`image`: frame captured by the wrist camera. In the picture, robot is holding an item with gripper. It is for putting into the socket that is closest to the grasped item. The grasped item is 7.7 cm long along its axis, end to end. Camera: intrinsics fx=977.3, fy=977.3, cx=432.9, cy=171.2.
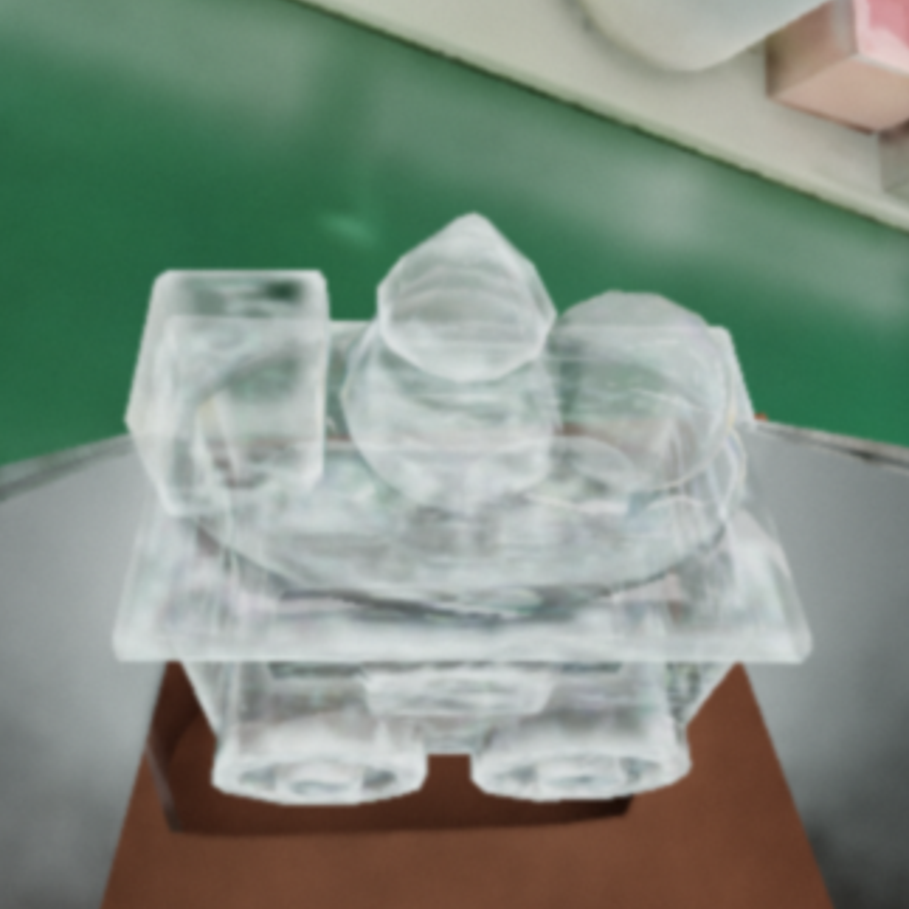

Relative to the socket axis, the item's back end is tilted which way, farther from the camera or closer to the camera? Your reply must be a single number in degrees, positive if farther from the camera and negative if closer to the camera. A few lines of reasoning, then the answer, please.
If it were straight, the item would be seen about 29° from end-on
It's seen about 18° from end-on
Its back end leans 29 - 18 = 11° closer to the camera, so its leading end points farther from the camera
So: -11
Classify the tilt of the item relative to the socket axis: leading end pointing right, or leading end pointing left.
left
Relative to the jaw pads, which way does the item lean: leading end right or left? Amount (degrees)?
right, 1 degree
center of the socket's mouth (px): (400, 669)
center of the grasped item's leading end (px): (444, 647)
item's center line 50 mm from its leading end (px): (446, 439)
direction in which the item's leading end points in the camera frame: [0.01, 0.70, 0.71]
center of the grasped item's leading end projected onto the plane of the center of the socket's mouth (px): (446, 664)
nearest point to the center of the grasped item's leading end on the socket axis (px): (398, 652)
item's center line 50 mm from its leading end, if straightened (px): (417, 358)
